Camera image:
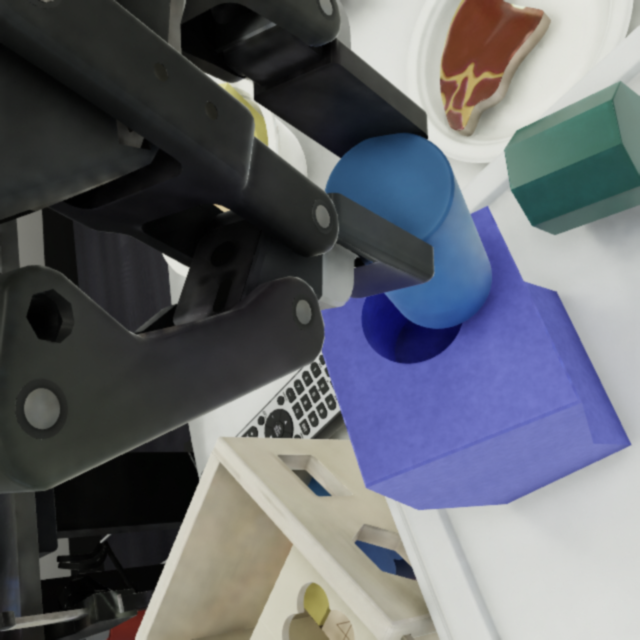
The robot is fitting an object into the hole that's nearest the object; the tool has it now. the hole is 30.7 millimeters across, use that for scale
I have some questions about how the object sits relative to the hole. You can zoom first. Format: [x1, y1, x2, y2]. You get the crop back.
[260, 140, 590, 470]
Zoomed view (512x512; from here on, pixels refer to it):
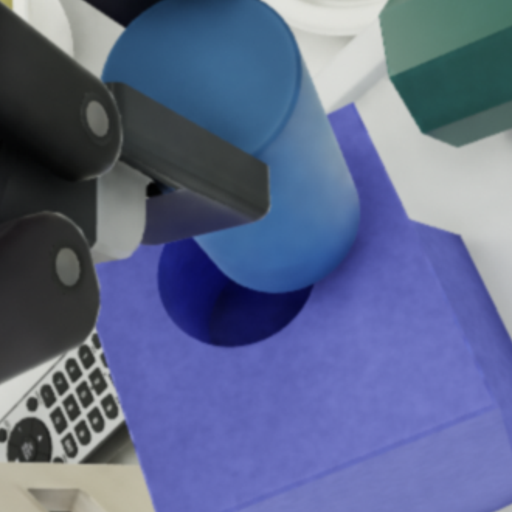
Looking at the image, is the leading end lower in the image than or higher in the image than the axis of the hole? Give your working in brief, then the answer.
Leading end at (280, 217), hole at (235, 268)
Gap along the axis ≈ 1.6 mm
Pushed straight in, it lands at (282, 220)
Its miss has a component of 41.0 px up in the image
Scale that way ≈ 4.96 px/mm
Offset = 41.0 / 4.96 = 8.3 mm
=> higher
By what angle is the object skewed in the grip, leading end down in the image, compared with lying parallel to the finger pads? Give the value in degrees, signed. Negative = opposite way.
1
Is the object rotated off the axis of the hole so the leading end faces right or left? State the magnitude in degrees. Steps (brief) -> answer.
Leading end at (280, 217)
50 mm back along its center line: (215, 108)
If it were straight, that would be at (204, 93)
The difference has a component of 10.2 px right
At about 6.62 px/mm, that's 10.2 / 6.62 = 1.5 mm
Its tail end leans asin(1.5 / 50) = 2° that way, so its leading end points left
=> left, 2°
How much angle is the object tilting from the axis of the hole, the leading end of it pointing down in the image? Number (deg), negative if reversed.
-3
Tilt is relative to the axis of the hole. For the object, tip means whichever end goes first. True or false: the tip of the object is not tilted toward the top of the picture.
False
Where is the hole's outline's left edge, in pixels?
(157, 278)
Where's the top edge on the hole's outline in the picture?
(231, 193)
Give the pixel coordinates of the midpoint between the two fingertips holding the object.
(203, 107)
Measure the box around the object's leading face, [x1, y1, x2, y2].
[203, 143, 360, 293]
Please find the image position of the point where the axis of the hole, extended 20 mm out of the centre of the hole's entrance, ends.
(205, 229)
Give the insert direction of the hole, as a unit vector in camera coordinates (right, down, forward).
[0.36, 0.32, 0.87]
